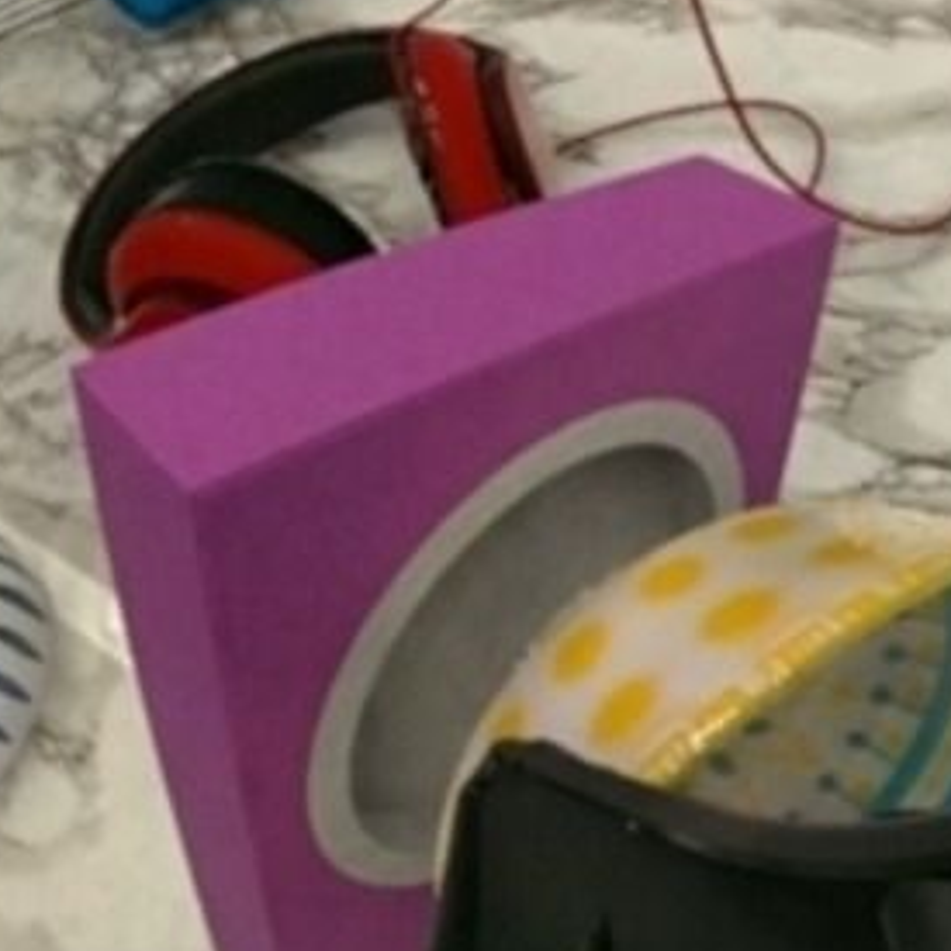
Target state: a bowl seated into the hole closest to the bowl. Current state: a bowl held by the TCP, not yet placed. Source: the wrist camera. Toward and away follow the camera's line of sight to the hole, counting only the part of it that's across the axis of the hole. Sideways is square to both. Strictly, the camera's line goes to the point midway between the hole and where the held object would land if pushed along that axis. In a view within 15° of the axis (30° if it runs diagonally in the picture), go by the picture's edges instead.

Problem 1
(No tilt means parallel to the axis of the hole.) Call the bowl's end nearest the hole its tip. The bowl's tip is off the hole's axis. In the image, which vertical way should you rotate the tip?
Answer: Down
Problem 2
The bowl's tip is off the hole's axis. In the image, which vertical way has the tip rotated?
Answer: Up
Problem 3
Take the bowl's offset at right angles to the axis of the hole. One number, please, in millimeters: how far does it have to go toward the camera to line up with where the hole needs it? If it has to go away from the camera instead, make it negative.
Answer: +15 mm
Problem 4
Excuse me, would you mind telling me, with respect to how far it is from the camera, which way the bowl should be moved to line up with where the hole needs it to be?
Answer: Nearer the camera
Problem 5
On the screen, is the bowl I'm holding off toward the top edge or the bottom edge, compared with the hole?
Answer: top
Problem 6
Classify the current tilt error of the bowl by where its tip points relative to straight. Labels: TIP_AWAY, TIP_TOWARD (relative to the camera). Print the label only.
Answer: TIP_AWAY
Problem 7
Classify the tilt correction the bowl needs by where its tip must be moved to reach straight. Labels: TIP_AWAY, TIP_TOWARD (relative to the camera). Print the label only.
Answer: TIP_TOWARD
